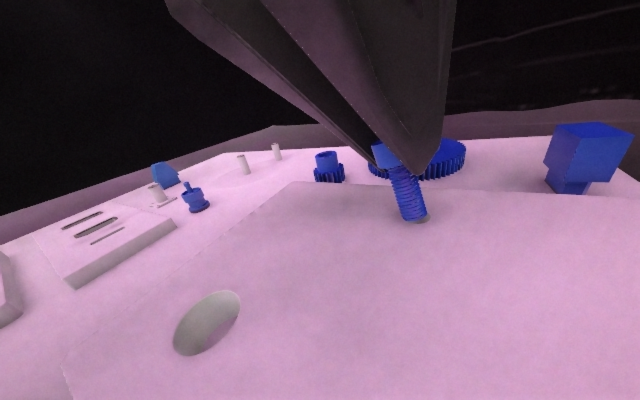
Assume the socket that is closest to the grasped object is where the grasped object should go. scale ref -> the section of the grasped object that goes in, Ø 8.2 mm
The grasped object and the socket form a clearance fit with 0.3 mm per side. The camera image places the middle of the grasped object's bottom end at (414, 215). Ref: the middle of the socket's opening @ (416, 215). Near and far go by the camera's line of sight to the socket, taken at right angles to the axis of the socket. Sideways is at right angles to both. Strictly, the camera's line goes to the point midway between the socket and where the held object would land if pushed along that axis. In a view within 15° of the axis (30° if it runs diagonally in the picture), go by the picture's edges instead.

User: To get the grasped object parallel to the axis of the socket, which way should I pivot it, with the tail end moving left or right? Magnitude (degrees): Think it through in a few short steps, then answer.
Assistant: Bottom at (414, 215)
20 mm back along its center line: (397, 161)
If it were straight, that would be at (416, 160)
The difference has a component of 18.8 px left
At about 3.53 px/mm, that's 18.8 / 3.53 = 5.3 mm
Its tail end leans asin(5.3 / 20) = 15° that way, so its bottom points right
=> right, 15 deg
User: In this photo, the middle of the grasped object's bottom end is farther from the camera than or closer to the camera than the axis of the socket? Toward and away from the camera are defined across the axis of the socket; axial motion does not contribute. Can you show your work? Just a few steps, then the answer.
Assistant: Bottom at (414, 215), socket at (416, 215)
Gap along the axis ≈ 2.9 mm
Pushed straight in, it lands at (414, 221)
Its miss has a component of 6.1 px closer to the camera
Scale that way ≈ 1.63 px/mm
Offset = 6.1 / 1.63 = 3.7 mm
=> closer
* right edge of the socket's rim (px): (430, 216)
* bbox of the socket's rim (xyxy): [402, 208, 430, 223]
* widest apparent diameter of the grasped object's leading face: 26 px
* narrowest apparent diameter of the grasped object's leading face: 11 px
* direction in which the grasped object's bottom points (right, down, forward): [0.40, 0.88, 0.28]
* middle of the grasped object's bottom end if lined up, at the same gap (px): (416, 209)
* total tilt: 16 deg
